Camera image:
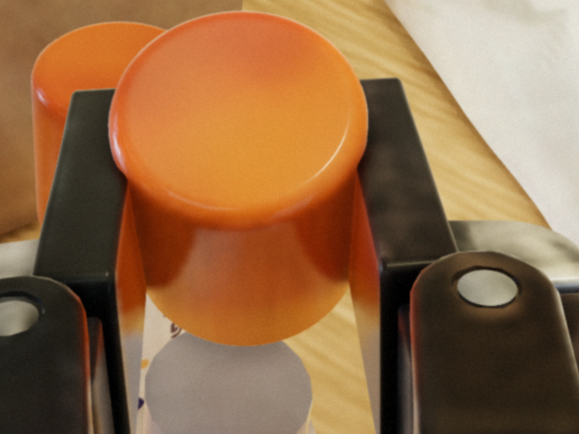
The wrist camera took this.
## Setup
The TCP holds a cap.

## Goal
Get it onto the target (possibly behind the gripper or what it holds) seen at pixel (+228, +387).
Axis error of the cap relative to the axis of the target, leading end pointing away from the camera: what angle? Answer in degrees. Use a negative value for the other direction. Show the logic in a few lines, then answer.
If it were straight, the cap would be seen about 46° from end-on
It's seen about 28° from end-on
Its top leans 46 - 28 = 18° towards the camera, so its leading end points away from the camera
Answer: 18
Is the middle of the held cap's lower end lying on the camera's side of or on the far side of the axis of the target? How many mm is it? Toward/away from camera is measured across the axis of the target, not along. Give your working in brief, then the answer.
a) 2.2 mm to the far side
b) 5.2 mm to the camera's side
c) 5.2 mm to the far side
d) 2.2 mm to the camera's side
Leading end at (247, 240), target at (228, 387)
Gap along the axis ≈ 23.5 mm
Pushed straight on, it lands at (236, 373)
Its miss has a component of 14.0 px away from the camera
Scale that way ≈ 6.34 px/mm
Offset = 14.0 / 6.34 = 2.2 mm
Answer: a
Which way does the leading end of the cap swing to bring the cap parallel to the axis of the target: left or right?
Left
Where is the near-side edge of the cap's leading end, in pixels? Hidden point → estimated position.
(241, 347)
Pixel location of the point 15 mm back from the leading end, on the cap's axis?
(243, 173)
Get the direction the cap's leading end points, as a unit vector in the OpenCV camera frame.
[0.01, 0.63, 0.78]
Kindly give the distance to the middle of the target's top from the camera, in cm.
16.2 cm
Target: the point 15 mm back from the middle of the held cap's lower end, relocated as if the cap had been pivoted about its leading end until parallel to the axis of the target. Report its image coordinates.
(255, 141)
